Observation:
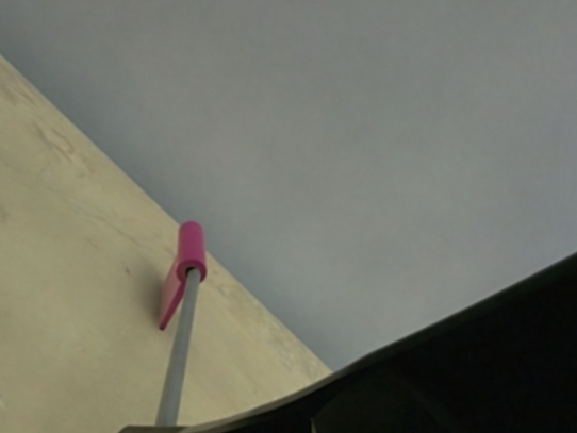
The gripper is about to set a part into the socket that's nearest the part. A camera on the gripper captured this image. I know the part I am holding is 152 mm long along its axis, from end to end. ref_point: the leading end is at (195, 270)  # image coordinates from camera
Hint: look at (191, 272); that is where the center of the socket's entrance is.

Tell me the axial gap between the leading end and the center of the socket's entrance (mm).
2.4 mm
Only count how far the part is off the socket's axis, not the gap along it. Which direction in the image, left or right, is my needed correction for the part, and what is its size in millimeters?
Left, 2.2 mm
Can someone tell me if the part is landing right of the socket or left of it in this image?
It's landing right of it.
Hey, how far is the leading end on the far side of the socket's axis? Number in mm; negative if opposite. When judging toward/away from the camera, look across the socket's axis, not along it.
-3.0
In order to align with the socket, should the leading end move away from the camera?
Yes
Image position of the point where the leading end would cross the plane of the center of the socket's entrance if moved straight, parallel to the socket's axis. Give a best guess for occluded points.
(195, 268)
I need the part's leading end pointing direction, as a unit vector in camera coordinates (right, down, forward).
[0.02, -0.38, 0.93]
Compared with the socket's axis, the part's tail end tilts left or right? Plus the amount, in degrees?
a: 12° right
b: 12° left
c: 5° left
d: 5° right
c
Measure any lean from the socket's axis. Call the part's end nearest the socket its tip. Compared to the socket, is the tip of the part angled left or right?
Right.
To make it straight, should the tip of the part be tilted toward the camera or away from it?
The tip should be tilted 6° toward the camera.
